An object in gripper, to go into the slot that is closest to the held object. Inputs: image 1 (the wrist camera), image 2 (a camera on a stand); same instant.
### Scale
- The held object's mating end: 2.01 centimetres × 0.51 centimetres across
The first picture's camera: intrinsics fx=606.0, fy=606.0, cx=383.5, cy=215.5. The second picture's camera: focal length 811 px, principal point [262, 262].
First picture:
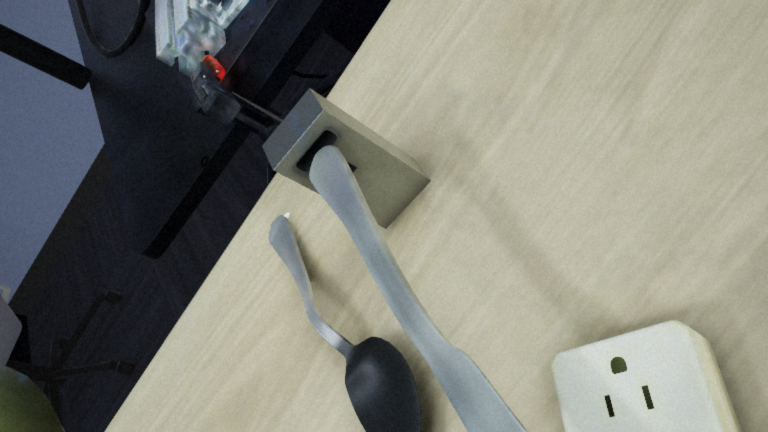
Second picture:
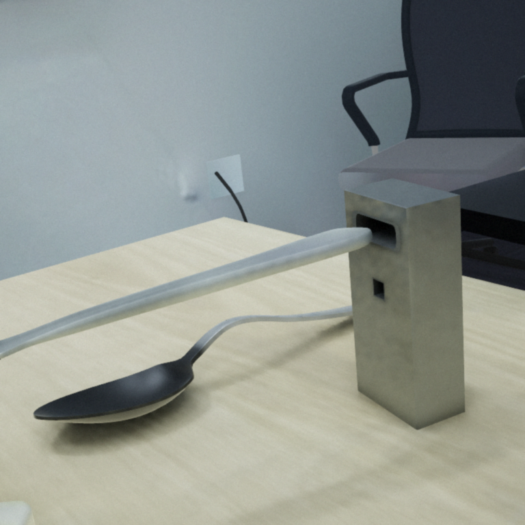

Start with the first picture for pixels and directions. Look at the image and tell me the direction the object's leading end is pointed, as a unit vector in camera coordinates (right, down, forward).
[-0.41, -0.63, 0.66]
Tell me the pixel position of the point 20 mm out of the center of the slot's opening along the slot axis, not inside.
[330, 175]
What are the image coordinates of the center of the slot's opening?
[316, 151]
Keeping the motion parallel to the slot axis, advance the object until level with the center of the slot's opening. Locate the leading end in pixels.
[316, 150]
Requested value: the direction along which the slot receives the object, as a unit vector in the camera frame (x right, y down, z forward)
[-0.38, -0.61, 0.70]
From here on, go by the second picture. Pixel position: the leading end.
[367, 232]
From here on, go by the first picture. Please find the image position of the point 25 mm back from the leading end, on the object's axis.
[337, 186]
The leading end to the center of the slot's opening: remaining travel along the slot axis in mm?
3.2 mm
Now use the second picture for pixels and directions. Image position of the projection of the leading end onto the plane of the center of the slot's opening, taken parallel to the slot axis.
[375, 230]
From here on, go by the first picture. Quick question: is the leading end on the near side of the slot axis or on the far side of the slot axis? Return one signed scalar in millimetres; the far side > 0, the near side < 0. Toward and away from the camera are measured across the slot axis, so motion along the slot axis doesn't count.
-0.6
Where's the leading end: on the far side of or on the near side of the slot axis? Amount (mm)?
0.6 mm to the near side
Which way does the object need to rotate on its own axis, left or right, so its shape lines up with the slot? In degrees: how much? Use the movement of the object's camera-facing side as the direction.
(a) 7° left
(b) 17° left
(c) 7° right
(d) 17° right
c
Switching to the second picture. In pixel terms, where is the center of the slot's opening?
[375, 231]
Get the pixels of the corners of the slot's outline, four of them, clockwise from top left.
[355, 212], [395, 225], [396, 251], [356, 236]
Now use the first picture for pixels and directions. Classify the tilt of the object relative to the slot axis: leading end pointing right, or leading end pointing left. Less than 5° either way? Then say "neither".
neither
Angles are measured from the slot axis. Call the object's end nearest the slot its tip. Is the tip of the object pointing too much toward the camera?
Yes
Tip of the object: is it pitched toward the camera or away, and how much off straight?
Toward, 3°
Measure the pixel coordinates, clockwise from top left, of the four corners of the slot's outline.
[326, 128], [339, 136], [307, 173], [294, 166]
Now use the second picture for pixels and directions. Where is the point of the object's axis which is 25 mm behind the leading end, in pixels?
[304, 251]
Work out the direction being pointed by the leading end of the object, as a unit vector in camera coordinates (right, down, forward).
[0.88, -0.27, 0.38]
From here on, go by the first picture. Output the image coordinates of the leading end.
[318, 154]
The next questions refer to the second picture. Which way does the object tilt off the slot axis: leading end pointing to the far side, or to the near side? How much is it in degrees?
1° to the near side
